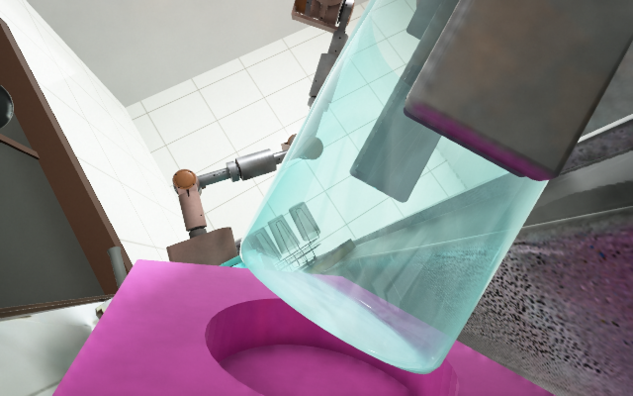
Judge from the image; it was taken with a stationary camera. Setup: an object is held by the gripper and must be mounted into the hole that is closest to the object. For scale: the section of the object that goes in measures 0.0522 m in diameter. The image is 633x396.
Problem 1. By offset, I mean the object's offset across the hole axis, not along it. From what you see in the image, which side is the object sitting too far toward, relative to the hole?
The left
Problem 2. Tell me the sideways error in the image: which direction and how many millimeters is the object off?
Left, 1 mm
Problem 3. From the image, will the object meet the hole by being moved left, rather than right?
No
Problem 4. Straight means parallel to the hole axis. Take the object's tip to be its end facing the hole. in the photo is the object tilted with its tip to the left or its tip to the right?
left
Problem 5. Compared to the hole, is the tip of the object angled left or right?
Left.
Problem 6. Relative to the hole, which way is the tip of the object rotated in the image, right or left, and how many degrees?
Left, 19 degrees
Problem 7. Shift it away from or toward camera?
Away
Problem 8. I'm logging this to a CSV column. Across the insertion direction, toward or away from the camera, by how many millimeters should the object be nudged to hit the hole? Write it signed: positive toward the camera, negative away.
-3
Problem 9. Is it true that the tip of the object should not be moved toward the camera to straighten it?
Yes
